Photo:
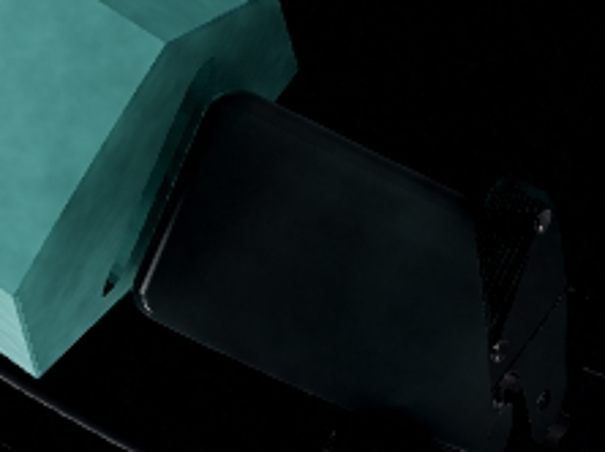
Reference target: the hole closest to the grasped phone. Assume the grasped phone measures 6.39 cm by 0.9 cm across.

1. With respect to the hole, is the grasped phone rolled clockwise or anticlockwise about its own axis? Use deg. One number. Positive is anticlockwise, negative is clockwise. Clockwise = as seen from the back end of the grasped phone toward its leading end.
0

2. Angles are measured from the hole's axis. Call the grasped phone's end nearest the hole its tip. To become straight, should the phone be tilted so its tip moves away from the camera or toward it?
It should be tilted so its tip moves away from the camera.

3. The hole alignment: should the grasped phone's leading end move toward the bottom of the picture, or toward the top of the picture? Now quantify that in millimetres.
0.5 mm up

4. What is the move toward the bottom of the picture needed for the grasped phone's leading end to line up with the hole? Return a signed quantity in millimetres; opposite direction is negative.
-0.5

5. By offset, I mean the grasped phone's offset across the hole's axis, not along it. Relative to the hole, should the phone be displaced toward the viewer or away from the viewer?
Toward the viewer

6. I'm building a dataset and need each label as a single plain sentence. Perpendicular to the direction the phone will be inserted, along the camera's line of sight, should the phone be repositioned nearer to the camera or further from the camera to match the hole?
It should be repositioned nearer to the camera.

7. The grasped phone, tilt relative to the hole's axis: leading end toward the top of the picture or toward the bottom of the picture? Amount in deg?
7 degrees down
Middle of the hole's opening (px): (152, 186)
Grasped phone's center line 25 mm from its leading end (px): (269, 249)
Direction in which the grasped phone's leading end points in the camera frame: [-0.89, -0.44, -0.09]
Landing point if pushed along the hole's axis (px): (158, 193)
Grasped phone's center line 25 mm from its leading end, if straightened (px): (263, 260)
